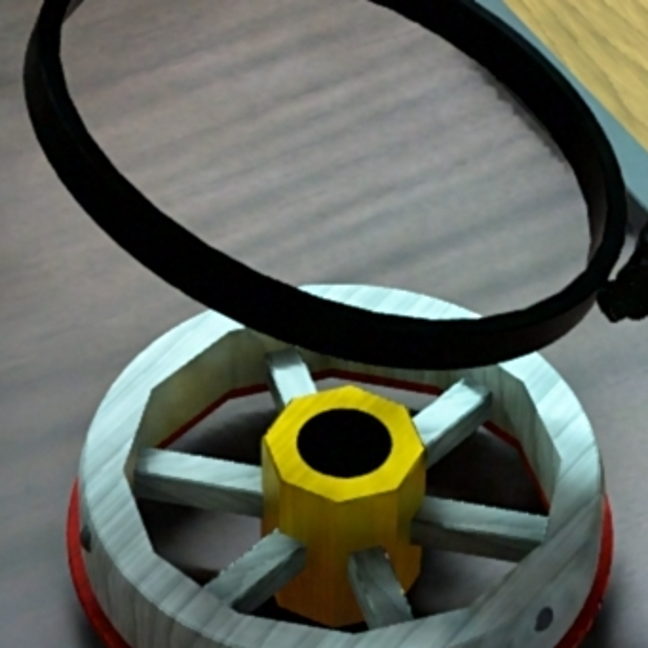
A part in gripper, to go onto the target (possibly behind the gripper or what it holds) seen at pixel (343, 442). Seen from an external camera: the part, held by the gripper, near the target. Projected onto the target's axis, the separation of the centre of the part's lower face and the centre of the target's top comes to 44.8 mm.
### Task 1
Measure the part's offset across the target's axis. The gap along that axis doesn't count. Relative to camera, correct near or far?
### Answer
Near

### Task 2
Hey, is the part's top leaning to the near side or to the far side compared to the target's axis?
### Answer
far side

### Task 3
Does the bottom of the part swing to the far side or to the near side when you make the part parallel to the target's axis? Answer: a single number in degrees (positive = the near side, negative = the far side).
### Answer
-5

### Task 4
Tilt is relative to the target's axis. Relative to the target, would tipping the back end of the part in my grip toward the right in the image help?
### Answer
No

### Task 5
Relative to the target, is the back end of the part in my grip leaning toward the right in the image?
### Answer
Yes

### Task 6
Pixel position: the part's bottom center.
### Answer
(323, 152)

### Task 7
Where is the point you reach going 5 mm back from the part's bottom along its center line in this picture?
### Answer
(338, 120)

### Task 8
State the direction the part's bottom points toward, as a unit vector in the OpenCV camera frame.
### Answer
[-0.38, 0.71, 0.59]

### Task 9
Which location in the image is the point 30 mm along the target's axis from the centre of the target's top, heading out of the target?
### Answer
(349, 270)

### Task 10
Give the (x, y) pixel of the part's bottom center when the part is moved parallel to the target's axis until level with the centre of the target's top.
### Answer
(315, 416)

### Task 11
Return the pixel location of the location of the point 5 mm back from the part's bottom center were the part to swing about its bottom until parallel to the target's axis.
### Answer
(324, 120)
